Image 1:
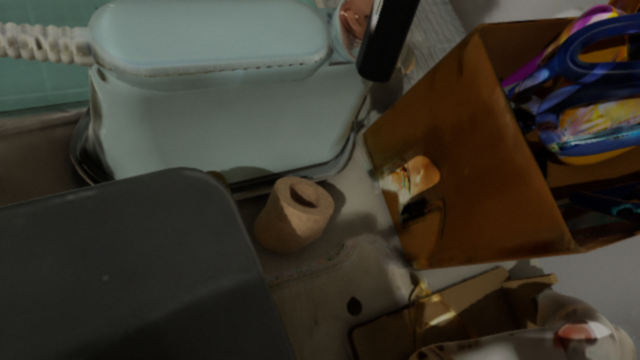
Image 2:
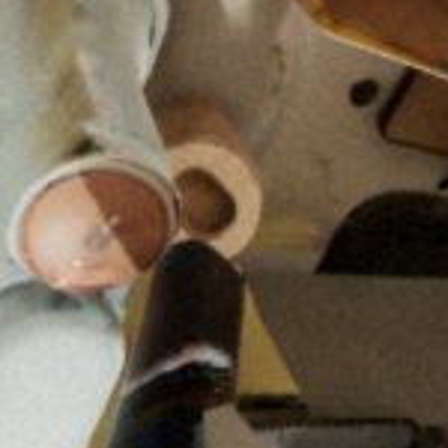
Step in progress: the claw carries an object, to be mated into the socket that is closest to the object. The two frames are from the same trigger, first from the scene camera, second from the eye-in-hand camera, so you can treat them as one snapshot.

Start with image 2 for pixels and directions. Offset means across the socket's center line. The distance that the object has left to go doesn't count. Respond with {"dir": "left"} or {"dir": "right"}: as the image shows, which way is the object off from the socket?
{"dir": "right"}
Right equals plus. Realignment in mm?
-7 mm
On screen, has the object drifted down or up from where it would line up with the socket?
Down
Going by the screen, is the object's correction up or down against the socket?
The correction is up on the screen.
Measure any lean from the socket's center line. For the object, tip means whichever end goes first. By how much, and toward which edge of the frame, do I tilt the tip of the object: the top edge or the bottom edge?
15° toward the bottom edge
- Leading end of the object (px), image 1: (372, 72)
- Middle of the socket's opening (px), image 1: (304, 195)
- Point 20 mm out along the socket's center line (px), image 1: (317, 167)
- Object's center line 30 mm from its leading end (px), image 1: (393, 8)
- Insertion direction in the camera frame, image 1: [-0.37, 0.80, 0.47]
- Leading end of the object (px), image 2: (200, 278)
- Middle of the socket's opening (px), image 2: (199, 205)
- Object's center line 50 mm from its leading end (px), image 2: (174, 420)
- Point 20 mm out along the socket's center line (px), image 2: (194, 217)
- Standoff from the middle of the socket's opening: 8.0 cm
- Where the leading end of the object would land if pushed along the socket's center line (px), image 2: (221, 210)
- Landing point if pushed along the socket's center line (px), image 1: (311, 202)
